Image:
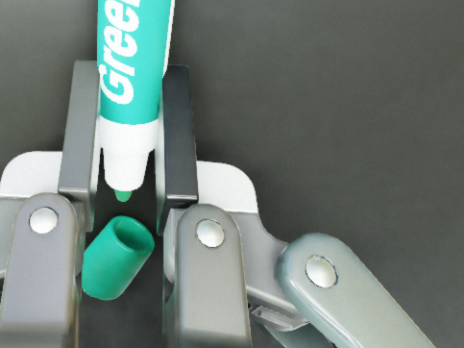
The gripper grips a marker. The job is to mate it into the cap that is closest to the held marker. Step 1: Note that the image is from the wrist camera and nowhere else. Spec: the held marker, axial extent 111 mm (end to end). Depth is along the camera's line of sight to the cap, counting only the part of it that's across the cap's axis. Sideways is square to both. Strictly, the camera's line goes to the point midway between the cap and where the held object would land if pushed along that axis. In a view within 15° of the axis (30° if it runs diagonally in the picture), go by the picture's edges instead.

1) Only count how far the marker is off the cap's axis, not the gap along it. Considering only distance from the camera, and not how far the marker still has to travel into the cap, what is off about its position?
It is too close to the camera
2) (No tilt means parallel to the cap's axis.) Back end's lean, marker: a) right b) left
b
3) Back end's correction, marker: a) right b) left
a
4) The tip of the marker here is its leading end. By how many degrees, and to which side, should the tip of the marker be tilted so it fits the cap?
21° to the left
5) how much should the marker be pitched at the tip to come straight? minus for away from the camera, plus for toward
+11°
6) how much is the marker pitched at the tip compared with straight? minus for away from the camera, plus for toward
-11°
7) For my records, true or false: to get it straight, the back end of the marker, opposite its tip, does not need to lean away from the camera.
False
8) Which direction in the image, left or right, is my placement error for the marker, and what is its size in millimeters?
Left, 8.3 mm
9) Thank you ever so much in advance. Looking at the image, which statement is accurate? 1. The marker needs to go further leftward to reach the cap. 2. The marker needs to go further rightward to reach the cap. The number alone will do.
2
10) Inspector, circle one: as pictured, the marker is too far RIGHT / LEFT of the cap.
Left
